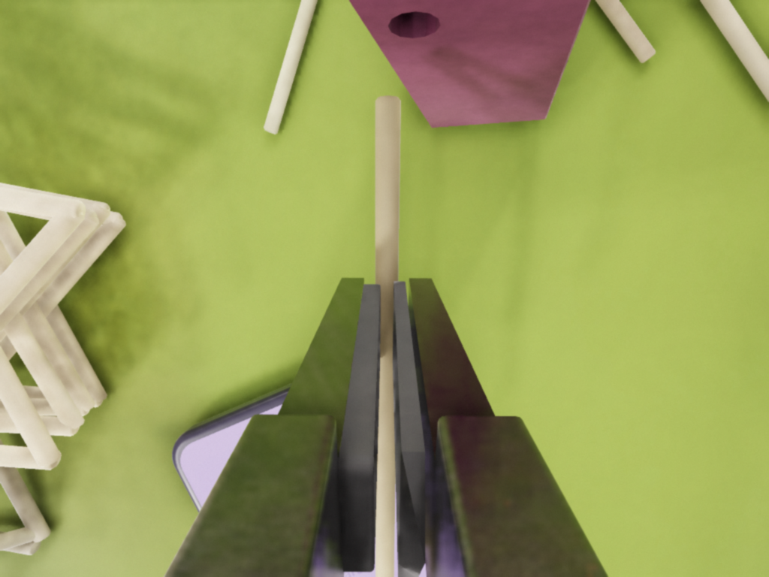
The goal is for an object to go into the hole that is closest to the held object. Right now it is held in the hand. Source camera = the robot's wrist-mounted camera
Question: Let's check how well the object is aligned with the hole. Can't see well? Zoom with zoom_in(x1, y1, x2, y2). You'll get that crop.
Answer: zoom_in(200, 0, 550, 350)
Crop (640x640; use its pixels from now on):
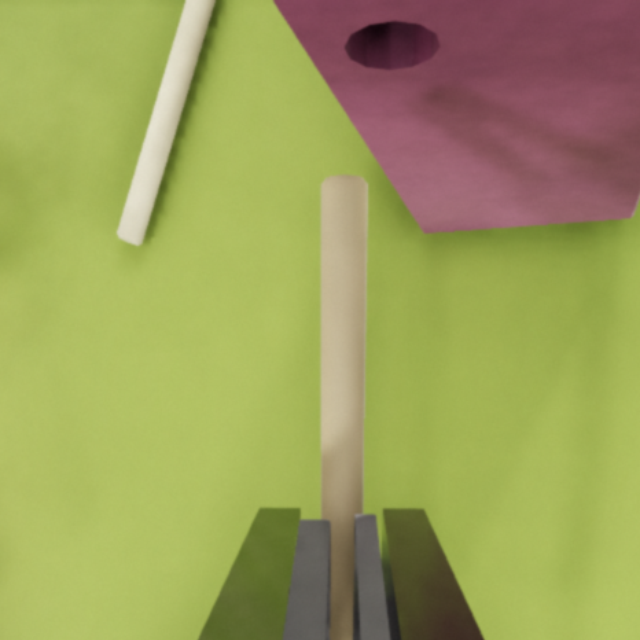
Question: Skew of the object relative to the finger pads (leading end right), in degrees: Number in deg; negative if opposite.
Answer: 0
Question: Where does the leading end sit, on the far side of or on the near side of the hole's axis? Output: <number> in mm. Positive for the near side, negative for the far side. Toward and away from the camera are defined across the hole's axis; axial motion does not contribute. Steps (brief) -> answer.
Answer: Leading end at x=344, y=178, hole at x=392, y=47
Gap along the axis ≈ 9.9 mm
Pushed straight in, it lands at x=344, y=59
Its miss has a component of 11.2 px to the far side
Scale that way ≈ 5.79 px/mm
Offset = 11.2 / 5.79 = 1.9 mm
So: -1.9
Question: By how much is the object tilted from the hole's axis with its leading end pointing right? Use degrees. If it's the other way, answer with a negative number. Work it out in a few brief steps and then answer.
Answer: Leading end at x=344, y=178
30 mm back along its center line: x=342, y=506
If it were straight, that would be at x=344, y=512
The difference has a component of 3.8 px left
At about 10.32 px/mm, that's 3.8 / 10.32 = 0.4 mm
Its tail end leans asin(0.4 / 30) = 1° that way, so its leading end points right
So: 1
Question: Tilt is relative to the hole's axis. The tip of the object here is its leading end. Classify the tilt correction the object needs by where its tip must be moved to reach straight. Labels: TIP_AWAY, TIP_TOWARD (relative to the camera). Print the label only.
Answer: TIP_AWAY
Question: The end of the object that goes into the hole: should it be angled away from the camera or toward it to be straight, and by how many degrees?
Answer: Away from the camera, 7°
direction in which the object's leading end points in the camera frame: [0.01, -0.97, -0.25]
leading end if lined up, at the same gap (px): x=391, y=170
